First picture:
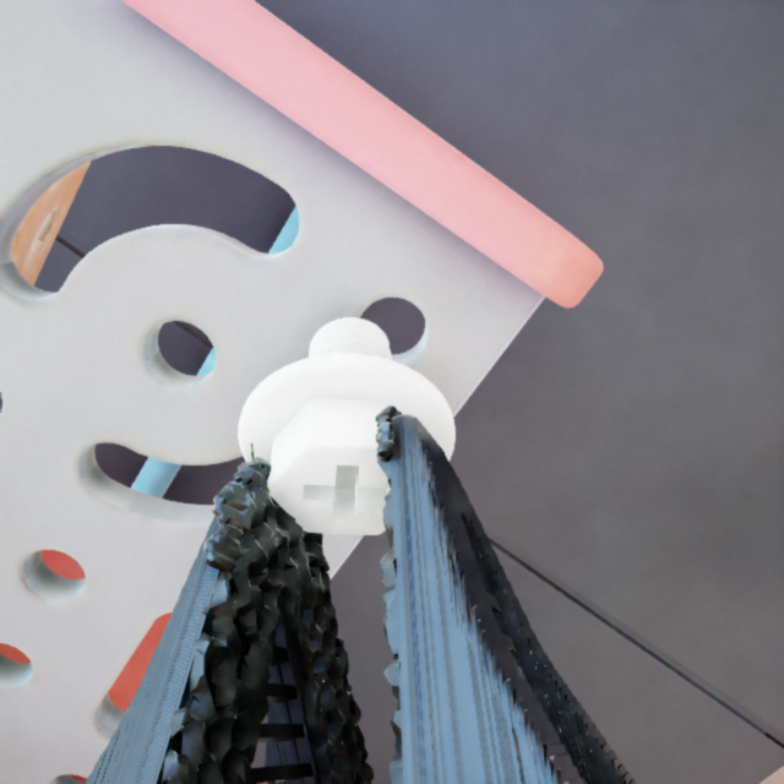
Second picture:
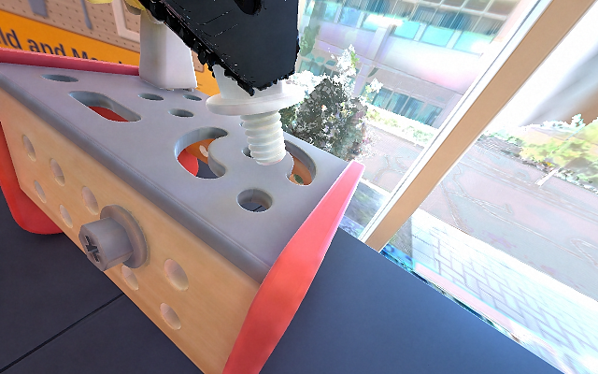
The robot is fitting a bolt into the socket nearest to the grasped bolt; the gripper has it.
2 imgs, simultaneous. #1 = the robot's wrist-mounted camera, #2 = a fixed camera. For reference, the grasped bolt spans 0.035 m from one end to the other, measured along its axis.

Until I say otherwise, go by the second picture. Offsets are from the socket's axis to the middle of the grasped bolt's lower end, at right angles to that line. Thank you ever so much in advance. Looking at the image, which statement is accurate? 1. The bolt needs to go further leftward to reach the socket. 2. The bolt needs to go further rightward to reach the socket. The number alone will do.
1
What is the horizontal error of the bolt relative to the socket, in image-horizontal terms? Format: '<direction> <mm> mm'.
right 2.5 mm
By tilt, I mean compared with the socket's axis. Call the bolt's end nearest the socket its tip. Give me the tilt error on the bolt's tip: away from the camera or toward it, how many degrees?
Away from the camera, 3.5°
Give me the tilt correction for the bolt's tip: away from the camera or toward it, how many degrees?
Toward the camera, 3.5°
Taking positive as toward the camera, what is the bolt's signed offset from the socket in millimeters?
-7.7 mm
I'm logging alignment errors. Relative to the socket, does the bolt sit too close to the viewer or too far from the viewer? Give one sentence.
It sits too far from the viewer.
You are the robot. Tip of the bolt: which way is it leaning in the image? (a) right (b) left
a
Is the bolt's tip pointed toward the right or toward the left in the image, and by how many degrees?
Toward the right, 22.0°
